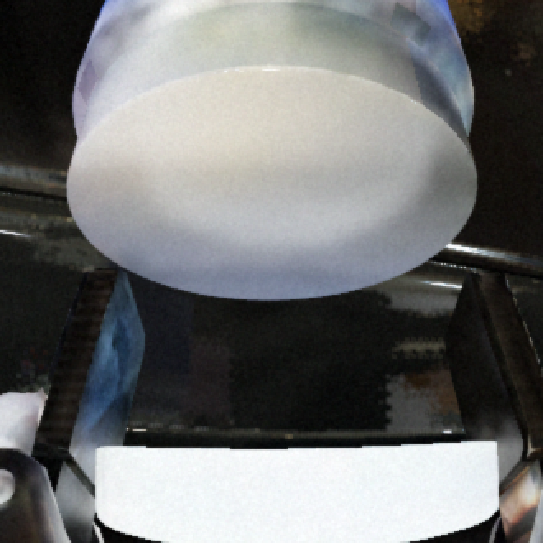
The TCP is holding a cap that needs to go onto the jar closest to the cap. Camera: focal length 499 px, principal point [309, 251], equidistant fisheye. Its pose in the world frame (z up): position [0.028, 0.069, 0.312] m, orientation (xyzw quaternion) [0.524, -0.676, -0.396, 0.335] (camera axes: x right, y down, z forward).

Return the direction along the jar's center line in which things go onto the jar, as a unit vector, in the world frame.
[0.00, 0.00, -1.00]

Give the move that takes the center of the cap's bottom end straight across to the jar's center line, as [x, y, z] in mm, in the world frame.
[25.3, -3.9, 0.0]

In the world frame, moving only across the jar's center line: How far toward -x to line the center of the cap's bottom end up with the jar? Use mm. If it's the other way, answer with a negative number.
-25.3

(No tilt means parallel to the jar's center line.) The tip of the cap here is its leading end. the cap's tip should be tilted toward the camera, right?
no

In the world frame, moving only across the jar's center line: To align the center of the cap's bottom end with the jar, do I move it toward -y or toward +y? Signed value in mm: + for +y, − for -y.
-3.9

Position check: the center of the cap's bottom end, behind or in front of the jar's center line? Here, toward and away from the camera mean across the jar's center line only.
Behind

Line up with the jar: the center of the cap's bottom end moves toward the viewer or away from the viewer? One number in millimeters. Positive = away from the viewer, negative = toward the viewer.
-25.4

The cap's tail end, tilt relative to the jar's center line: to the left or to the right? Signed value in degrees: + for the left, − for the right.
1

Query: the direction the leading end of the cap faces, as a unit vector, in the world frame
[0.04, -0.03, -1.00]
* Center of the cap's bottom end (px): [296, 455]
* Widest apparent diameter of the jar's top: 415 px
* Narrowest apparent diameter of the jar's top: 231 px
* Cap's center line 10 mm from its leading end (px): [297, 512]
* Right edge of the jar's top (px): [470, 224]
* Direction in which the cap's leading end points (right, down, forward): [-0.02, -0.91, 0.42]
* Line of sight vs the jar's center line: 59 degrees
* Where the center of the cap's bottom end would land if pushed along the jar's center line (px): [291, 295]
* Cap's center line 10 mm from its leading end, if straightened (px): [298, 512]
